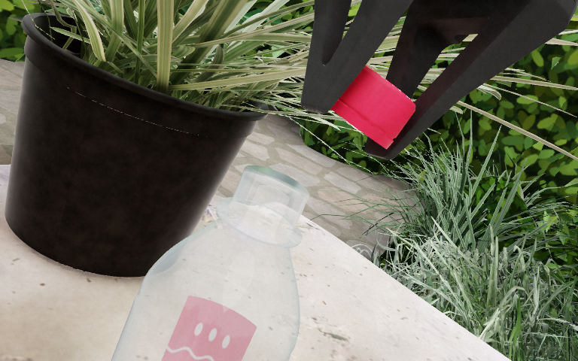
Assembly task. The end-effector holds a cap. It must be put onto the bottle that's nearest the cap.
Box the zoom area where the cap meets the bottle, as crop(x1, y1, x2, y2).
crop(220, 30, 450, 260)
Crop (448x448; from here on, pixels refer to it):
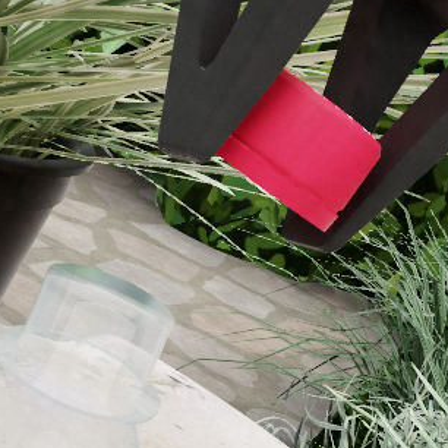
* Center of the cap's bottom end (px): x=253, y=179
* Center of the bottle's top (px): x=111, y=295
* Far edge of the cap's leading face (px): x=249, y=175
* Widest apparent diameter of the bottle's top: 138 px
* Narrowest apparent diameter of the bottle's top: 41 px
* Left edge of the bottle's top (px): x=48, y=266
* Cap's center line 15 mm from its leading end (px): x=304, y=110
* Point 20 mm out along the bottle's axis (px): x=155, y=195
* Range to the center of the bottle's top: 20.5 cm
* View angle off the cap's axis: 89°
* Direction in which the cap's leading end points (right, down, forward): [-0.58, 0.80, 0.16]
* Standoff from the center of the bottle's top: 28.7 mm
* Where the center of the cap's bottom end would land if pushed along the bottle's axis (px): x=188, y=318
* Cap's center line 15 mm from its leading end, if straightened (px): x=289, y=102
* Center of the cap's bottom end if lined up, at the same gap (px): x=175, y=151
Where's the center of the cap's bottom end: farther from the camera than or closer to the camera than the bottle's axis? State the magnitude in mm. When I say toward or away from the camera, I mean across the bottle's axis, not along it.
Farther, 6.8 mm
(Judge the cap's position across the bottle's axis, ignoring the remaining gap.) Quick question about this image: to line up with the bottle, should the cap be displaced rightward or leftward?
It should be displaced leftward.
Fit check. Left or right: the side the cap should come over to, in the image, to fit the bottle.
Left
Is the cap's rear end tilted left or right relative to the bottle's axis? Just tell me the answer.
Right
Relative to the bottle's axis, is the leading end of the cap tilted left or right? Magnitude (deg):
Left, 12°
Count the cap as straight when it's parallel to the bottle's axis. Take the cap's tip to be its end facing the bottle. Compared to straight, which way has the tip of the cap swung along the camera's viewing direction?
Toward the camera
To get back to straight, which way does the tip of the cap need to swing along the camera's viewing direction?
Away from the camera
